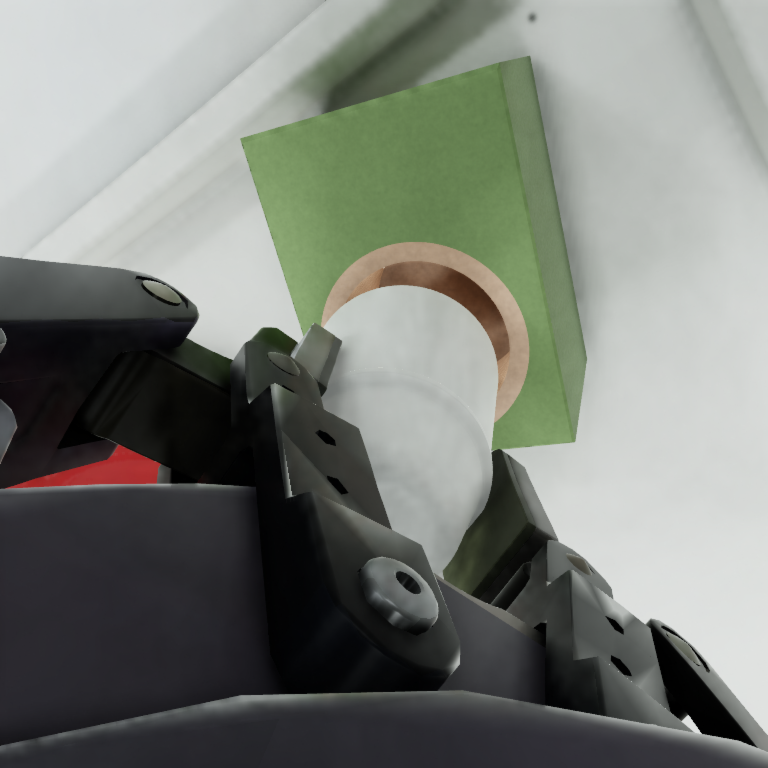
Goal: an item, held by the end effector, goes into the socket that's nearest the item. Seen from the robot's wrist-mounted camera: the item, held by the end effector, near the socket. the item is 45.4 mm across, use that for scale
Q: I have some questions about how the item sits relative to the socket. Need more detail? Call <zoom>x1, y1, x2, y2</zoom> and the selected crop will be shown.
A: <zoom>200, 180, 580, 560</zoom>
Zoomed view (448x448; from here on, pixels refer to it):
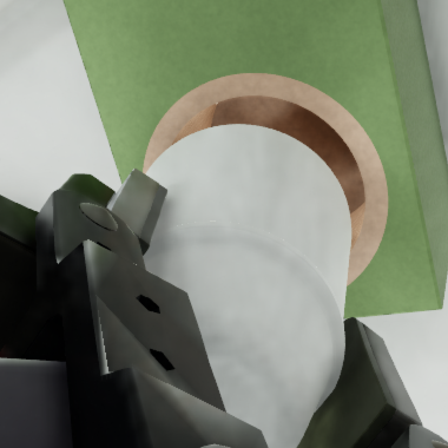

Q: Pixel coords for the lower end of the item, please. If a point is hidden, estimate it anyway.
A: [240, 230]

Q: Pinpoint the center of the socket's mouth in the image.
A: [260, 197]

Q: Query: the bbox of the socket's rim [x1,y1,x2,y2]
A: [162, 95, 365, 290]

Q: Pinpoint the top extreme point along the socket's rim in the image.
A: [262, 96]

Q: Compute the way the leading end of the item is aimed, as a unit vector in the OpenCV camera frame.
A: [0.10, -0.37, 0.92]

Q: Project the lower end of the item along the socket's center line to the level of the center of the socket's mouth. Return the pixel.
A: [261, 199]

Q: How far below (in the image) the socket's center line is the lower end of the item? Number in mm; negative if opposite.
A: +0.5

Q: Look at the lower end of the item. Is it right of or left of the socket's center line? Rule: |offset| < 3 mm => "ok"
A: ok

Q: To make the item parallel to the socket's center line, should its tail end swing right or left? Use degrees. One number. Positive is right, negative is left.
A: -11

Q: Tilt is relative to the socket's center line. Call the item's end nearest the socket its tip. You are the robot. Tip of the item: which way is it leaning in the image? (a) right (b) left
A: b

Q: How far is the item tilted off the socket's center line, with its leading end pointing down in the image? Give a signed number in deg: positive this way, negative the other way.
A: +3

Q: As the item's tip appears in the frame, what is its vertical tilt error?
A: Tip tilted down
